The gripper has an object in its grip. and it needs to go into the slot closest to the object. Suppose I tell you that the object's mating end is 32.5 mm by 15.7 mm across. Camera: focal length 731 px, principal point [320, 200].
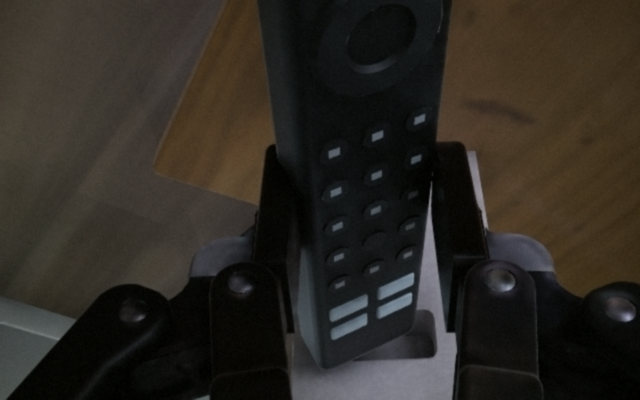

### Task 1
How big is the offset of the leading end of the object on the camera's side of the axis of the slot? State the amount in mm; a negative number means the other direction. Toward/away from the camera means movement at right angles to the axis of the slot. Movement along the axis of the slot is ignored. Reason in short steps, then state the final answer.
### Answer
Leading end at [358, 334], slot at [380, 335]
Gap along the axis ≈ 1.4 mm
Pushed straight in, it lands at [358, 336]
Its miss has a component of 1.2 px farther from the camera
Scale that way ≈ 2.96 px/mm
Offset = 1.2 / 2.96 = 0.4 mm
Final answer: -0.4
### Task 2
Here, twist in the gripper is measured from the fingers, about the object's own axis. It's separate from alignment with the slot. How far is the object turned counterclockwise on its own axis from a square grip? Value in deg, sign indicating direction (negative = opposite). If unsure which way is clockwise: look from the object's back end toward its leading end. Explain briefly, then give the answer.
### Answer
Across its leading end, its midline runs from [314, 354] to [400, 314]
Square in the fingers, that would run from [309, 334] to [407, 334]
So it's rolled about 28° counterclockwise
Final answer: 28
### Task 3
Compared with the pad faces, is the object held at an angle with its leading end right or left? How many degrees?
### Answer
1° left
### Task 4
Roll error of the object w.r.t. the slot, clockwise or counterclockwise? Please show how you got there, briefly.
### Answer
Across its leading end, its midline runs from [314, 354] to [400, 314]
Matched to the slot, that would run from [309, 334] to [407, 333]
So it's rolled about 27° counterclockwise
Final answer: Counterclockwise
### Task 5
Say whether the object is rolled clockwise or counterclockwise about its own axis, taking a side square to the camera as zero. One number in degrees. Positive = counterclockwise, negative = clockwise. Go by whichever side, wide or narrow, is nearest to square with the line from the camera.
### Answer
29
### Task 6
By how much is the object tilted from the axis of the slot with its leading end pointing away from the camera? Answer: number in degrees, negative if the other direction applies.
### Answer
1
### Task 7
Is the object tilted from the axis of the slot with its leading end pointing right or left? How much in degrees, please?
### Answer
4° left
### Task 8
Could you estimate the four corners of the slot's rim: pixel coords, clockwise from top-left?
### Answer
[326, 314], [433, 309], [438, 357], [326, 362]
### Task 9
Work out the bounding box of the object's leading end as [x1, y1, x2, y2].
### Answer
[304, 295, 413, 375]
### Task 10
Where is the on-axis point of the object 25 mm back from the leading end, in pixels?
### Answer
[358, 290]
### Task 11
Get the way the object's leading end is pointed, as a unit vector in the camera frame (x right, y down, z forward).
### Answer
[0.04, 0.62, 0.78]
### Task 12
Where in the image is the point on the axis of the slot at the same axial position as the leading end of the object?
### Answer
[380, 333]
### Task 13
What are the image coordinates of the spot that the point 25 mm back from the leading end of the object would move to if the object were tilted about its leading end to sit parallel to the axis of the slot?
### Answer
[352, 290]
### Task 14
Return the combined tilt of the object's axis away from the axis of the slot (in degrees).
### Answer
4
